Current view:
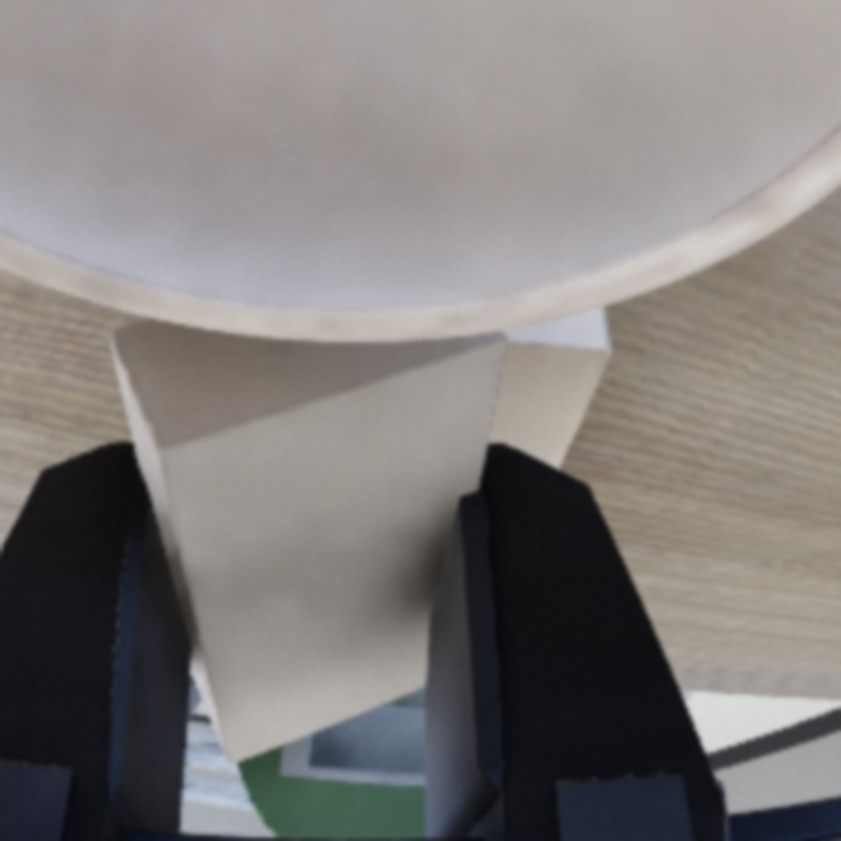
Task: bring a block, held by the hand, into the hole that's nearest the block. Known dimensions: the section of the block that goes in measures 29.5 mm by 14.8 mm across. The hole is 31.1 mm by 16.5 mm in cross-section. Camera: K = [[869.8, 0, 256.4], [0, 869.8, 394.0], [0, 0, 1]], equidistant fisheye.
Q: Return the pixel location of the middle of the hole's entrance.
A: [398, 726]

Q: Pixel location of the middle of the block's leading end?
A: [312, 679]

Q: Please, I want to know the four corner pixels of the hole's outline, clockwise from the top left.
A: [313, 674], [489, 686], [485, 777], [303, 765]

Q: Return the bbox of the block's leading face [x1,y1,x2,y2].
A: [190, 597, 436, 766]

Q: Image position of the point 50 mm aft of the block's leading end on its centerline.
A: [306, 419]

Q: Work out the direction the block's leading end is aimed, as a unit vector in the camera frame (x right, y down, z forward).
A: [0.06, 0.71, 0.70]

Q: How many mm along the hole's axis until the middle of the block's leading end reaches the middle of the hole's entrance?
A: Hard to tell from nearly end-on: roughly 30 to 46 mm. A look from the side would help.

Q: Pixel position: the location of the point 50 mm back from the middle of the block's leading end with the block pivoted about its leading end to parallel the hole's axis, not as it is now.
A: [294, 518]

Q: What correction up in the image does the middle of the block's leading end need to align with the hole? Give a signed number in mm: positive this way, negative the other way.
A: 0.3

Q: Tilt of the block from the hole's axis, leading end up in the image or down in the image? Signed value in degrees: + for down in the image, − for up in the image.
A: 11.6

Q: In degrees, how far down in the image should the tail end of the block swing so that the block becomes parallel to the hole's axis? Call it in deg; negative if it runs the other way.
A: 11.6

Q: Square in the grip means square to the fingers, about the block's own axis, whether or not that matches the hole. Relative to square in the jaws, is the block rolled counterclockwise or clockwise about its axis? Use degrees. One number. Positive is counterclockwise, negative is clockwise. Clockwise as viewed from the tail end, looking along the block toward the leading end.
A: 25.2

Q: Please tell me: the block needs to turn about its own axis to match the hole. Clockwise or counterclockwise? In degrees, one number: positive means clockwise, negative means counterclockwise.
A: 29.8

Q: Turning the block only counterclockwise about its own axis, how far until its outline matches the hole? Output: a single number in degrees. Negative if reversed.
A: -29.8

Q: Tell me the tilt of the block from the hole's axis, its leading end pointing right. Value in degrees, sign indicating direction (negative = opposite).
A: -1.3

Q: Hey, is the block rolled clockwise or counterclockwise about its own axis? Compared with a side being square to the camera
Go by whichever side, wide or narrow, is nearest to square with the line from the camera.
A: Counterclockwise
